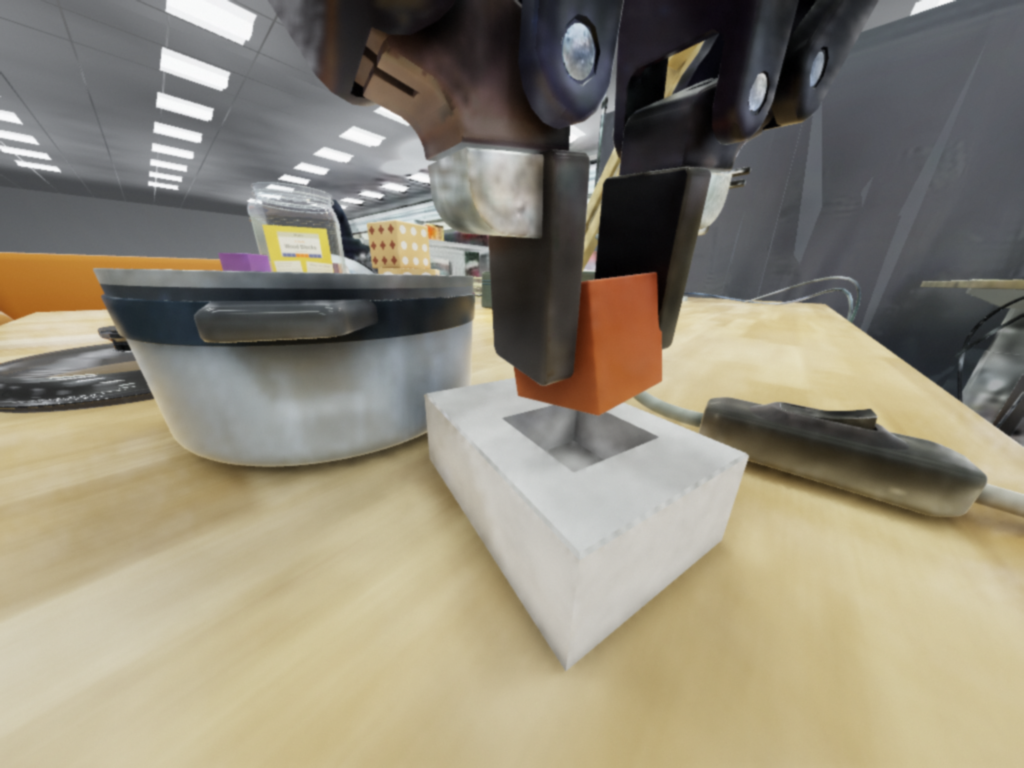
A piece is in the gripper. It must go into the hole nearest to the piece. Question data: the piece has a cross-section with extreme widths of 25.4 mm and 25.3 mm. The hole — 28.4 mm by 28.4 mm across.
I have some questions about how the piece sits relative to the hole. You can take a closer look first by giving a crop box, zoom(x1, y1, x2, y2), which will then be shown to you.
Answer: zoom(400, 260, 760, 620)
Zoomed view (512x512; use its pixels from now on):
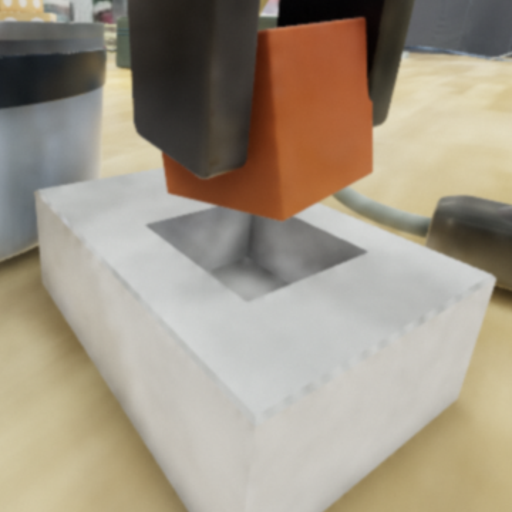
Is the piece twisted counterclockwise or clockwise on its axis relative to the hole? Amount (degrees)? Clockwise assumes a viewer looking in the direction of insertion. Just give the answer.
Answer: 6.7 deg counterclockwise
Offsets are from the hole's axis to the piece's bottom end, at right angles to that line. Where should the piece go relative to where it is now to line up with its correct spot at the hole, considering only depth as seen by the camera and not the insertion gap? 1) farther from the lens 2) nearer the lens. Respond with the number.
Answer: 2
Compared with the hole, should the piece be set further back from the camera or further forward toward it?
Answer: Further forward
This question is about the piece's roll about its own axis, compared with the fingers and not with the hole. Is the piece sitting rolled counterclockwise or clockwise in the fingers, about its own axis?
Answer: Counterclockwise
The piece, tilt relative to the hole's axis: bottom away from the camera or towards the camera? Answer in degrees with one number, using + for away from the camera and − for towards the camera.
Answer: -1.5
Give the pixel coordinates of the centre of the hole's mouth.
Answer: [250, 237]
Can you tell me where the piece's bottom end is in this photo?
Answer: [266, 184]
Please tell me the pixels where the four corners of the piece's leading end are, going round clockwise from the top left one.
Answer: [166, 194], [256, 159], [374, 173], [283, 223]
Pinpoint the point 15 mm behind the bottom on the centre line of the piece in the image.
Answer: [259, 98]
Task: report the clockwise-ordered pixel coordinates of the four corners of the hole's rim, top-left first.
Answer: [144, 224], [253, 197], [369, 251], [246, 302]
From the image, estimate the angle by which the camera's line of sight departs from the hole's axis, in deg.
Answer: 63.4
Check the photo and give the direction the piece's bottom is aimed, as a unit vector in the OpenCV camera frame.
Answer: [0.14, 0.95, 0.26]
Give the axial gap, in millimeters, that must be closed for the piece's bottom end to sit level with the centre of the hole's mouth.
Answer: 10 mm
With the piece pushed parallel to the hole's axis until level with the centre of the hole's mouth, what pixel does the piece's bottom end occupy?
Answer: [261, 235]
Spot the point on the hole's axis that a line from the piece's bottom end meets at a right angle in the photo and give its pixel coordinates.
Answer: [256, 185]
